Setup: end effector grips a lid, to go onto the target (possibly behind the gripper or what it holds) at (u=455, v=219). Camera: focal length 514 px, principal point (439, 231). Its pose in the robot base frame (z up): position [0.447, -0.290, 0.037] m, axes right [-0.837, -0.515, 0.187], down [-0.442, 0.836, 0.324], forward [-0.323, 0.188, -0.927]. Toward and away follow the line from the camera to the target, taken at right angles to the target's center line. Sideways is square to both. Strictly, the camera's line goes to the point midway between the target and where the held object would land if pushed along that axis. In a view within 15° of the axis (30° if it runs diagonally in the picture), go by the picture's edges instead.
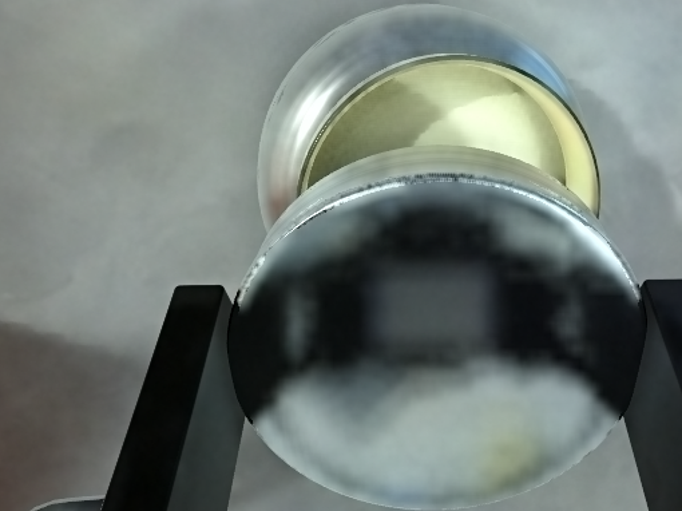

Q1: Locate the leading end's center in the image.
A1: (437, 323)

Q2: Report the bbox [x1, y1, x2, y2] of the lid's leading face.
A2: [250, 143, 620, 454]

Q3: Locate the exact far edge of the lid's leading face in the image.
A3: (504, 442)

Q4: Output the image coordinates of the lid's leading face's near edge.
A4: (348, 163)

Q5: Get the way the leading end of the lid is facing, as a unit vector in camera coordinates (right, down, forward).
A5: [-0.04, -0.43, 0.90]

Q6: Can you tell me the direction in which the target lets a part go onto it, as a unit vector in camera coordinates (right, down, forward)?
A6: [-0.19, -0.32, 0.93]

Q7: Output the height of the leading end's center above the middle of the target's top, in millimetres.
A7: 13 mm

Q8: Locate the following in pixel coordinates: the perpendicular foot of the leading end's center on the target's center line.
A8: (472, 242)

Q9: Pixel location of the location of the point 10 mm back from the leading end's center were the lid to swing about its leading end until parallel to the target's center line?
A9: (449, 354)

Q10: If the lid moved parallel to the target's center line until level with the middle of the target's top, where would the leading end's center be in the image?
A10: (425, 291)

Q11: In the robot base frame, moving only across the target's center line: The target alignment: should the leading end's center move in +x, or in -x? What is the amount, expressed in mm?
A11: +x, 3 mm

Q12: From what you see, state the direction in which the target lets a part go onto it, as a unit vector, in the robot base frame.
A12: [0.00, 0.00, -1.00]

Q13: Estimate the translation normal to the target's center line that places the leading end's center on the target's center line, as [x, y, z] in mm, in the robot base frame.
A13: [2.6, -15.4, 0.0]

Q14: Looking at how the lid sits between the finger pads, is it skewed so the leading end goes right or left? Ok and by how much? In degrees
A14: right, 1°

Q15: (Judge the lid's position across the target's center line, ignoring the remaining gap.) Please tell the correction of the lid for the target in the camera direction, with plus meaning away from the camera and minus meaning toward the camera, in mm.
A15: -11 mm

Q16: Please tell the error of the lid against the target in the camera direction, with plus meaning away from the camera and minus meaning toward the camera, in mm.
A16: +11 mm

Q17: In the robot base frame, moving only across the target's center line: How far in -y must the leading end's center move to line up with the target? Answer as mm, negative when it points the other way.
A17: 15

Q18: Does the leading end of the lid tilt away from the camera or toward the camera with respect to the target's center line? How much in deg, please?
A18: toward, 2°

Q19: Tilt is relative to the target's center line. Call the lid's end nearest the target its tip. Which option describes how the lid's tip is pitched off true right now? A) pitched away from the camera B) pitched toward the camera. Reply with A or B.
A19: B

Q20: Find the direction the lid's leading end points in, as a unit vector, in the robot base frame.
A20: [-0.06, -0.17, -0.98]

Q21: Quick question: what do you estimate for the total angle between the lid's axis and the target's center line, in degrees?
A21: 10°
